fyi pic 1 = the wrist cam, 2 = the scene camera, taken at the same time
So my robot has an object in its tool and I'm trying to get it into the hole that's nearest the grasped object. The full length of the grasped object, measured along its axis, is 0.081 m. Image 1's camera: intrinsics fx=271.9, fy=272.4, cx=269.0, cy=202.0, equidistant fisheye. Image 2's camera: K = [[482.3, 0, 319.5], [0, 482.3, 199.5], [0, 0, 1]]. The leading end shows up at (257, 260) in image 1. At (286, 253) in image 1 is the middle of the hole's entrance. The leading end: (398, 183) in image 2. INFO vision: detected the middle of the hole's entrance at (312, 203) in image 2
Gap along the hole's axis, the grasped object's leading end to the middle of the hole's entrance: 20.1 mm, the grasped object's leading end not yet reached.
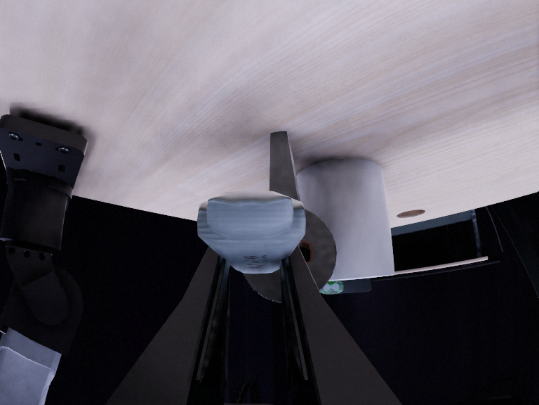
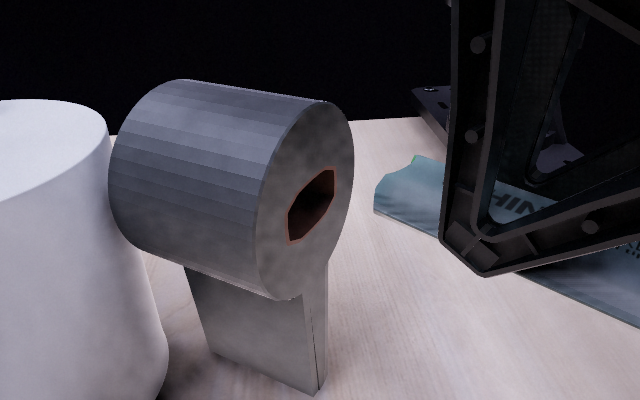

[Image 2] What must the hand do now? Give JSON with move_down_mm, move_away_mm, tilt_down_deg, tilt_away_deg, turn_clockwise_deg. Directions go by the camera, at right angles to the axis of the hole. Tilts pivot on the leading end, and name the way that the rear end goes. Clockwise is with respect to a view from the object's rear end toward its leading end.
{"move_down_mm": 11.0, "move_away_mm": -7.6, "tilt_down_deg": -8, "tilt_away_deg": 9, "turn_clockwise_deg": 0}
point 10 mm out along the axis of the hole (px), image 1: (284, 251)
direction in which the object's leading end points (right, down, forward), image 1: [-0.02, 0.34, 0.94]
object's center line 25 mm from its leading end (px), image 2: (485, 217)
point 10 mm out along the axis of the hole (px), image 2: (345, 212)
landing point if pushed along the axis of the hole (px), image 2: (333, 168)
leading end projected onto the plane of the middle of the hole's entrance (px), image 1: (265, 263)
